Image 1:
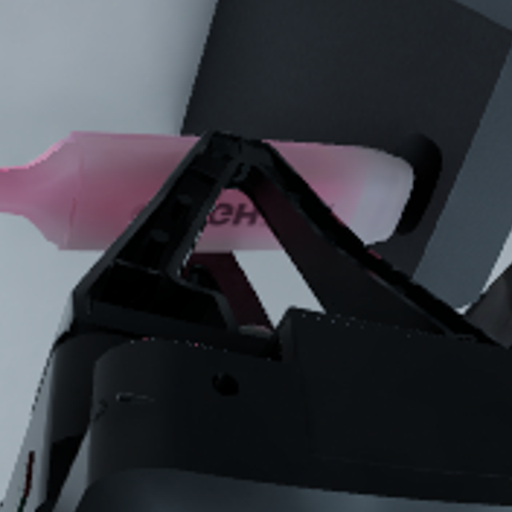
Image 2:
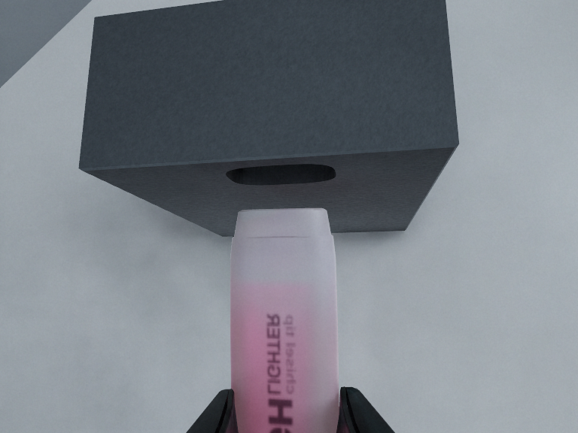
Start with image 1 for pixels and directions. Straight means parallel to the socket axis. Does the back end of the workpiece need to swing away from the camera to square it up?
No

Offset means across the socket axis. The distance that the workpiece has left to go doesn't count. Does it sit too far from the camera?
No.

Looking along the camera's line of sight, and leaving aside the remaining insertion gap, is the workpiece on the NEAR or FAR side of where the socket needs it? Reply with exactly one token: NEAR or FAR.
NEAR

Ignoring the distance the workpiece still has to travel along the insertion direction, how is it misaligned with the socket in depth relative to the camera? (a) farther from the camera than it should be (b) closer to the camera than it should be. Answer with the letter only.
b

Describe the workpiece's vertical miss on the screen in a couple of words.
Too far down

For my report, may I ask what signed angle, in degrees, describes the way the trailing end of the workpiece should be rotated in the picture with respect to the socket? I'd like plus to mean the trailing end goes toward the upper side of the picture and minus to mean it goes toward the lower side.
-8°

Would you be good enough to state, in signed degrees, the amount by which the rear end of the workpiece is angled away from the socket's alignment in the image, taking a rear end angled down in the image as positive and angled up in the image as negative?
-8°
